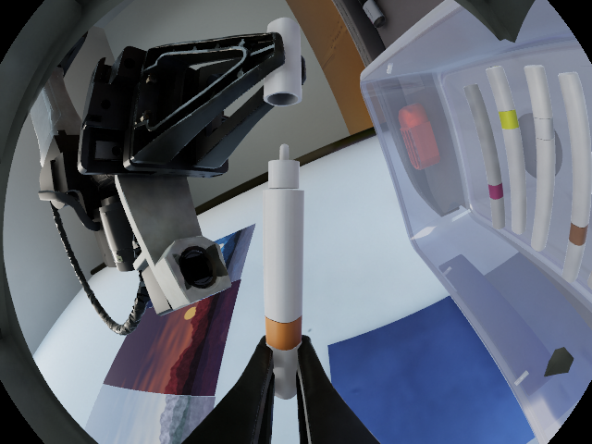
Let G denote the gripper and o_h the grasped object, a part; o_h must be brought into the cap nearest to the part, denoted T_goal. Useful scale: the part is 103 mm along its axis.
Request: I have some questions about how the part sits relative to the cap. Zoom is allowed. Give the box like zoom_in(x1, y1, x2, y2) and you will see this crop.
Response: zoom_in(120, 30, 370, 280)
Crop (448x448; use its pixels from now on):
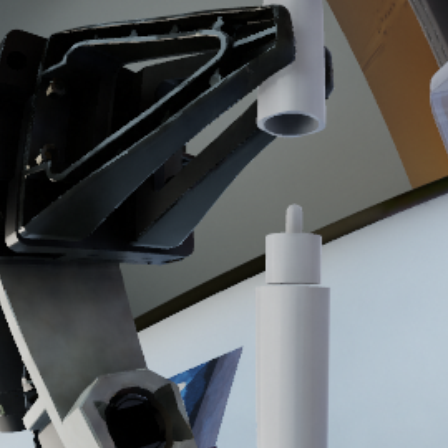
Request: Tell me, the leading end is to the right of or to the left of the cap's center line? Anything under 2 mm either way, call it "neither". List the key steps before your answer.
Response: Leading end at (294, 204), cap at (291, 124)
Gap along the axis ≈ 17.7 mm
Pushed straight in, it lands at (294, 119)
Its miss has a component of 3.0 px to the right
Scale that way ≈ 5.06 px/mm
Offset = 3.0 / 5.06 = 0.6 mm
=> neither
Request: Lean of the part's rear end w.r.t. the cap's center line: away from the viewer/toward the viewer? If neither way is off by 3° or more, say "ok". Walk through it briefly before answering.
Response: If it were straight, the part would be seen about 76° from end-on
It's seen about 77° from end-on
Its rear end leans 77 - 76 = 1° away from the viewer, so its leading end points toward the viewer
=> ok
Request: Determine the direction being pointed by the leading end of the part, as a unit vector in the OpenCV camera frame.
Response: [0.01, -0.99, -0.10]
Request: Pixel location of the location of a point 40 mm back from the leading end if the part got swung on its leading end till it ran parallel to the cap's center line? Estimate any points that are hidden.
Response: (297, 415)
